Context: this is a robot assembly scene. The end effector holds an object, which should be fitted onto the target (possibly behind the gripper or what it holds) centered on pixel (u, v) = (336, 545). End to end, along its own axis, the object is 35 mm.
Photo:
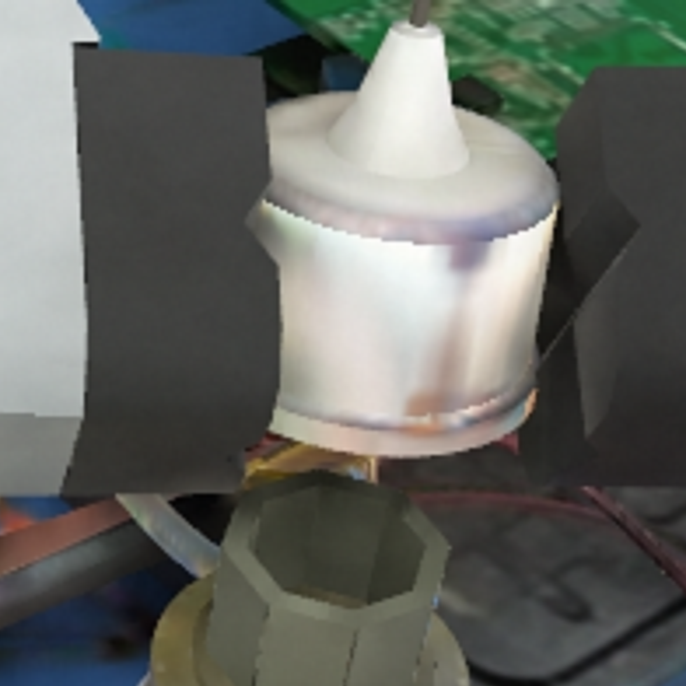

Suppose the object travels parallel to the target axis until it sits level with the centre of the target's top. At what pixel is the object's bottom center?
[332, 515]
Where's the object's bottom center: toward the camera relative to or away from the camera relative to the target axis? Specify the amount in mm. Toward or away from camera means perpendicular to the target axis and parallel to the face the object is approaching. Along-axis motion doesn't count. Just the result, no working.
2.6 mm away
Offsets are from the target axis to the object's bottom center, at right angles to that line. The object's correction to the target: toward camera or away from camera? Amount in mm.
Toward camera, 2.6 mm.
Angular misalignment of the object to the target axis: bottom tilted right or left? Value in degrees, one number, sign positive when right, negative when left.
3
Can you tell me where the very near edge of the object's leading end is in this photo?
[344, 451]
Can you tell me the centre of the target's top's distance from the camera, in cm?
14.1 cm
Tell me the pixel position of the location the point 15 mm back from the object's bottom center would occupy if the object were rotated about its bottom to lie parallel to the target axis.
[412, 131]
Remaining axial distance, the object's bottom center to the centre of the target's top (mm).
11.2 mm
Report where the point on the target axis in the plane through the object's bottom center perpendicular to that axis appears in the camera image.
[368, 395]
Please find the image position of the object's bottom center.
[363, 365]
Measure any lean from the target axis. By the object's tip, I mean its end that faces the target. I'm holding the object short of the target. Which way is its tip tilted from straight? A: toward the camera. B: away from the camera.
A
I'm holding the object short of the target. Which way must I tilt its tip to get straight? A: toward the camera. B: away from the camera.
B
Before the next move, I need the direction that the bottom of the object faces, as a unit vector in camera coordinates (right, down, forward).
[-0.10, 0.76, 0.64]
